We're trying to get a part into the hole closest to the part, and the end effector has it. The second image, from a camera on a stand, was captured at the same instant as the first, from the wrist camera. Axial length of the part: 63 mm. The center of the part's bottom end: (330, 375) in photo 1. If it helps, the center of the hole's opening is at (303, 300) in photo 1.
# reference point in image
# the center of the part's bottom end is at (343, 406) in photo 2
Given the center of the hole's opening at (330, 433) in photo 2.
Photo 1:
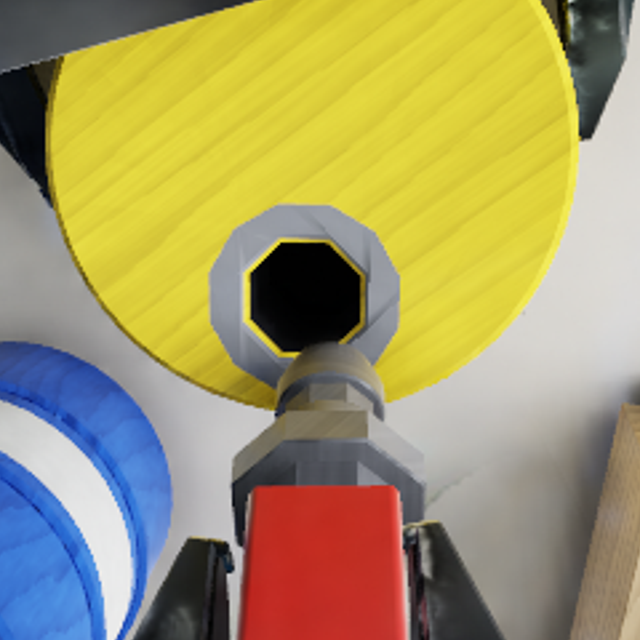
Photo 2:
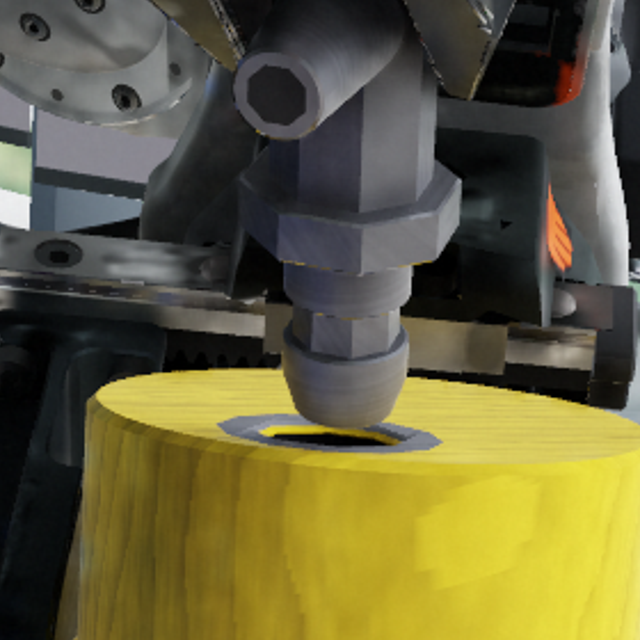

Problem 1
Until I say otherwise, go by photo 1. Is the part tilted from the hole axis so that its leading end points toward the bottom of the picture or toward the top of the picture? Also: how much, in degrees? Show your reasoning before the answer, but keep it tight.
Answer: Leading end at (330, 375)
30 mm back along its center line: (328, 557)
If it were straight, that would be at (301, 461)
The difference has a component of 102.1 px toward the bottom of the picture
At about 9.99 px/mm, that's 102.1 / 9.99 = 10.2 mm
Its tail end leans asin(10.2 / 30) = 20° that way, so its leading end points toward the top of the picture
Final answer: 20° up
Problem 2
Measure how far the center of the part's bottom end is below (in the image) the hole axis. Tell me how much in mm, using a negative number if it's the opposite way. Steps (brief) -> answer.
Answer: Leading end at (330, 375), hole at (303, 300)
Gap along the axis ≈ 4.0 mm
Pushed straight in, it lands at (333, 366)
Its miss has a component of 65.2 px toward the bottom of the picture
Scale that way ≈ 8.42 px/mm
Offset = 65.2 / 8.42 = 7.7 mm
Final answer: 7.7
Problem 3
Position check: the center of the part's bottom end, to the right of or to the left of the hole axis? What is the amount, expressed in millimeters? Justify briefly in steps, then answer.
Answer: Leading end at (330, 375), hole at (303, 300)
Gap along the axis ≈ 4.0 mm
Pushed straight in, it lands at (333, 366)
Its miss has a component of 30.3 px right
Scale that way ≈ 8.61 px/mm
Offset = 30.3 / 8.61 = 3.5 mm
Final answer: 3.5 mm right
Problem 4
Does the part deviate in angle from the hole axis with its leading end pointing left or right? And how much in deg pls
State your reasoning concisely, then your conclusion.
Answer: Leading end at (330, 375)
30 mm back along its center line: (328, 557)
If it were straight, that would be at (301, 461)
The difference has a component of 25.4 px right
At about 10.66 px/mm, that's 25.4 / 10.66 = 2.4 mm
Its tail end leans asin(2.4 / 30) = 5° that way, so its leading end points left
Final answer: 5° left
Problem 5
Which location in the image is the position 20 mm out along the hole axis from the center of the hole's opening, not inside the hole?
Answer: (282, 342)
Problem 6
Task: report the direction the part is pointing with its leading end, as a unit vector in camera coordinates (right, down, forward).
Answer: [0.04, -0.60, 0.80]
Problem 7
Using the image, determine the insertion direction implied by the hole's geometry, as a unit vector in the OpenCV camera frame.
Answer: [0.13, -0.29, 0.95]
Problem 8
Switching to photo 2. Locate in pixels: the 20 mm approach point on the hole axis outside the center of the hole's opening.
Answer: (341, 231)
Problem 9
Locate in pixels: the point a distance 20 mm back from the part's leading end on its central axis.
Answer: (349, 217)
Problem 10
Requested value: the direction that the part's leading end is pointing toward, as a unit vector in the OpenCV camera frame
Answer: [-0.08, 0.80, 0.59]
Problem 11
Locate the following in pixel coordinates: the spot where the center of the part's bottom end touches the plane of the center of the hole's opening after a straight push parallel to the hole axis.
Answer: (341, 448)
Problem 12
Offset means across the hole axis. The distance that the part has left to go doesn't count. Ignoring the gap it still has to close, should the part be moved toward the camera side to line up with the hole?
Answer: No
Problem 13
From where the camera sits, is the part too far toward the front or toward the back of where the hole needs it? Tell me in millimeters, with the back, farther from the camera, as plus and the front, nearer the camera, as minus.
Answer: -8.4 mm
